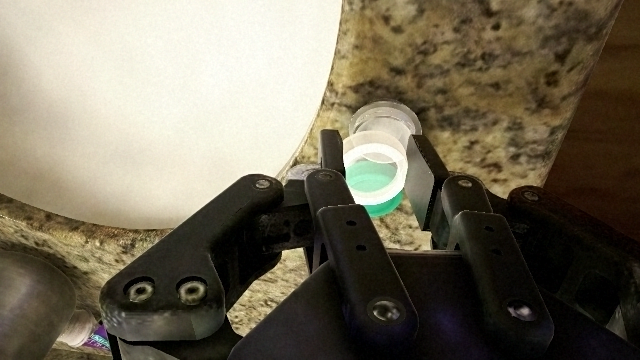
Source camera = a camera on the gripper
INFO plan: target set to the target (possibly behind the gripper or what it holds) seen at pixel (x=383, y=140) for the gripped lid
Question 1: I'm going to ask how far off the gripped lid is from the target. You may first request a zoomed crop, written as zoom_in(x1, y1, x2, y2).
zoom_in(280, 50, 440, 210)
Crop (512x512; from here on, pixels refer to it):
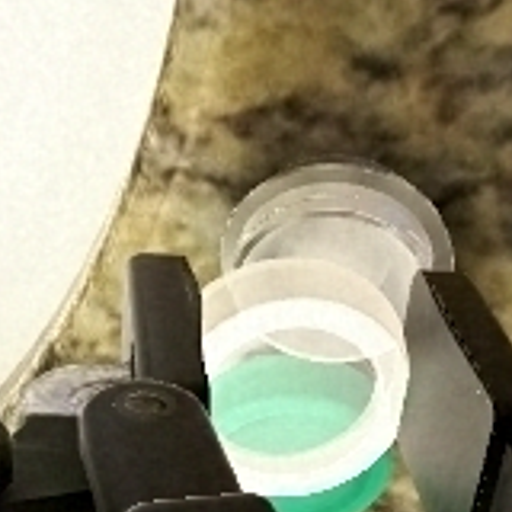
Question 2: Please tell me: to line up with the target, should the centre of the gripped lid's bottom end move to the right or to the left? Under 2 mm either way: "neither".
right
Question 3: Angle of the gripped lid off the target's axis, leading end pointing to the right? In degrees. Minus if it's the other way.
-11
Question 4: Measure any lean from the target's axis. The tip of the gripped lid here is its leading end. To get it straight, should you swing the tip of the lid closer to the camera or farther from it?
closer
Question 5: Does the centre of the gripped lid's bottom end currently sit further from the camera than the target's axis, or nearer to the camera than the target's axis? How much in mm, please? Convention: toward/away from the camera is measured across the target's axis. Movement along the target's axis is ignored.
1.3 mm further
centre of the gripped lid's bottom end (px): (282, 365)
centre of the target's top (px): (331, 290)
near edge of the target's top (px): (340, 209)
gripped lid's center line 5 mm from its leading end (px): (287, 386)
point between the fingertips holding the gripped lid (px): (291, 328)
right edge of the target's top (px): (433, 300)
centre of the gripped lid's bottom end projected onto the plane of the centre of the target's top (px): (291, 294)
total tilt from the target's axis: 16°
